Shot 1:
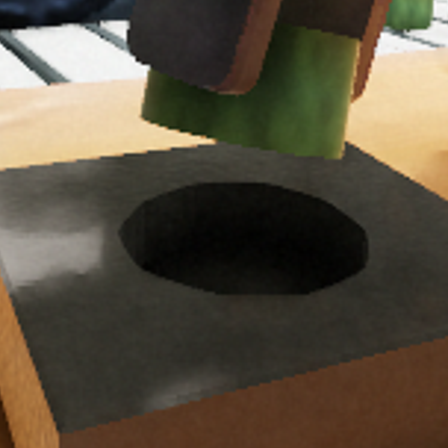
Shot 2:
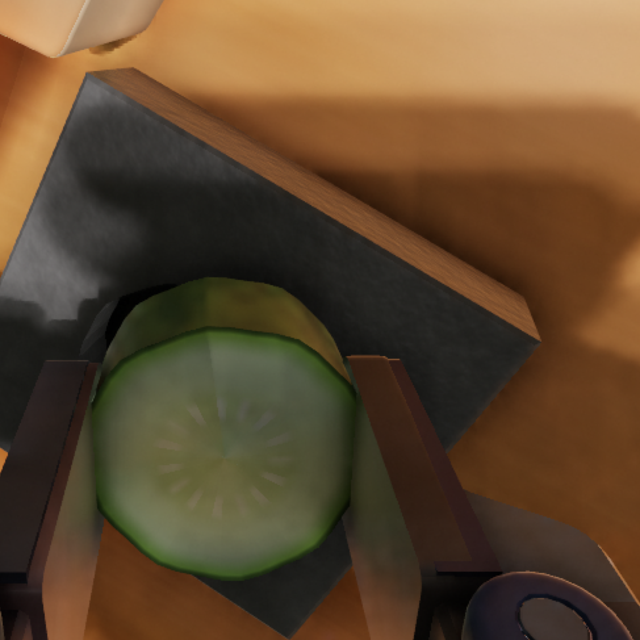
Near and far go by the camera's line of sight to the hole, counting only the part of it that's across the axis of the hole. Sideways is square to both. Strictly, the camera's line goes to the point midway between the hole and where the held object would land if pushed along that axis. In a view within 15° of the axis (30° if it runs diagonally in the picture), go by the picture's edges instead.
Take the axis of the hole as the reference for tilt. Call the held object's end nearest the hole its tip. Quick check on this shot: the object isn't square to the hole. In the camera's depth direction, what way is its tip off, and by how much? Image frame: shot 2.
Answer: Away from the camera, 9°
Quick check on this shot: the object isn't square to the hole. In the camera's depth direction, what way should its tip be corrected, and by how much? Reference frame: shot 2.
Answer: Toward the camera, 9°
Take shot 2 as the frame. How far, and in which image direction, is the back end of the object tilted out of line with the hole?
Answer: 13° to the right
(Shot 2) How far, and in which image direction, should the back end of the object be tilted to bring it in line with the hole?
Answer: 13° to the left
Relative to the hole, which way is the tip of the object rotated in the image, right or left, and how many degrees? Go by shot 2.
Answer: Left, 13 degrees
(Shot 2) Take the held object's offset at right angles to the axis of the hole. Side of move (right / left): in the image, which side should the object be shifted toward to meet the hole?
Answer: Left
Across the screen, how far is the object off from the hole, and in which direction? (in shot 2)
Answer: 4.7 mm to the right
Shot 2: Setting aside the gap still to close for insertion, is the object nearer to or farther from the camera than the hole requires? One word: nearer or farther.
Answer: nearer
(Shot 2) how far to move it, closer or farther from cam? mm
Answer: farther, 11.7 mm
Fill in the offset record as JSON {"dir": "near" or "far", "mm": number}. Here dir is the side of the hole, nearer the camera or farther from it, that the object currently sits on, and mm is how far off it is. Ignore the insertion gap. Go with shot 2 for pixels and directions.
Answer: {"dir": "near", "mm": 11.7}
